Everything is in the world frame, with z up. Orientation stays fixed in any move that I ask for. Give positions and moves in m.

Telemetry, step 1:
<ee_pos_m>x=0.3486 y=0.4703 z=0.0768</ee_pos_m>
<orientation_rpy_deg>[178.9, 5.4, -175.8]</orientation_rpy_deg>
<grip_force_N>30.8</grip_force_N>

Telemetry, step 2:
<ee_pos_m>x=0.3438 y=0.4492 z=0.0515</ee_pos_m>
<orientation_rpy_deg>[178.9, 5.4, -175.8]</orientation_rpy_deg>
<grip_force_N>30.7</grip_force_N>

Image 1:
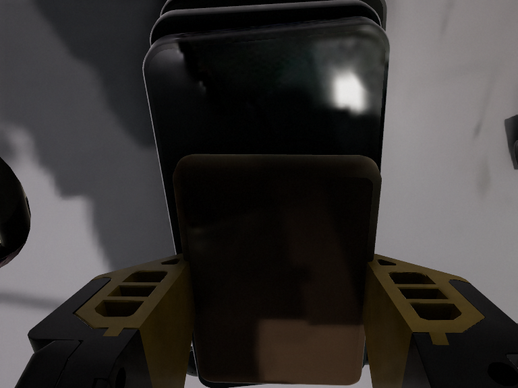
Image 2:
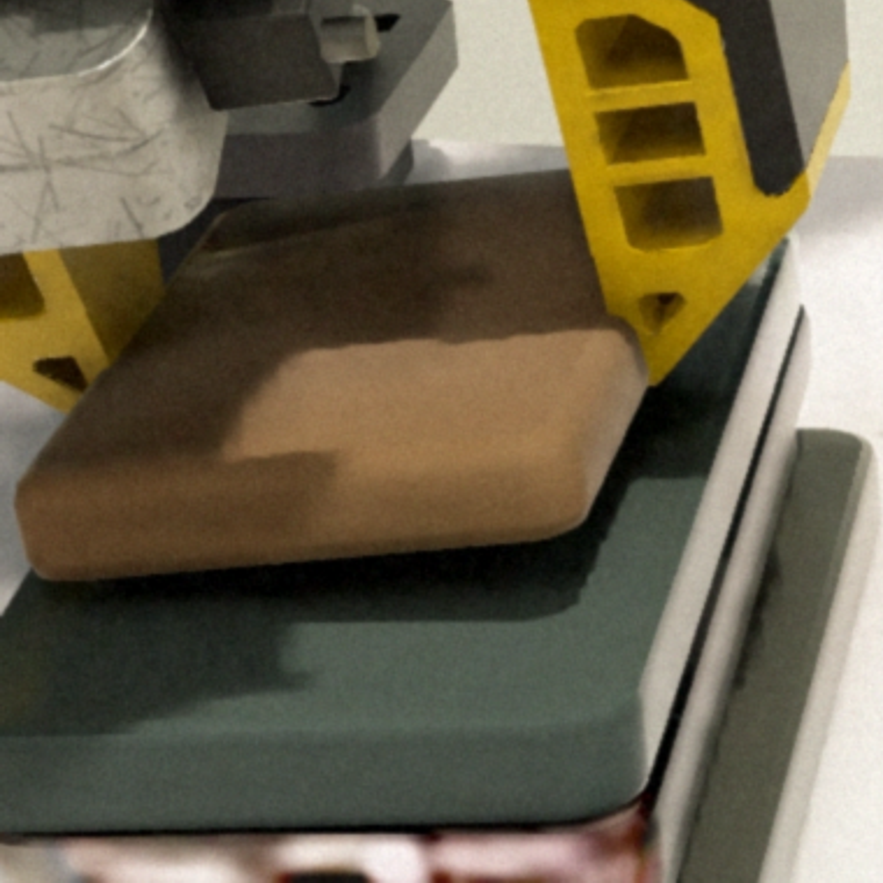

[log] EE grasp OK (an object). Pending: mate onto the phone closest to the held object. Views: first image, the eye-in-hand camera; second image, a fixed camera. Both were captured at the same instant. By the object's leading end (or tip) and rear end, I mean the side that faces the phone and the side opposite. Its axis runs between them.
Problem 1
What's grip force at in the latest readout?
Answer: 30.7 N
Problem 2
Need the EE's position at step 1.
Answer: x=0.3486 y=0.4703 z=0.0768
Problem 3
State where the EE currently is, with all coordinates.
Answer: x=0.3438 y=0.4492 z=0.0515
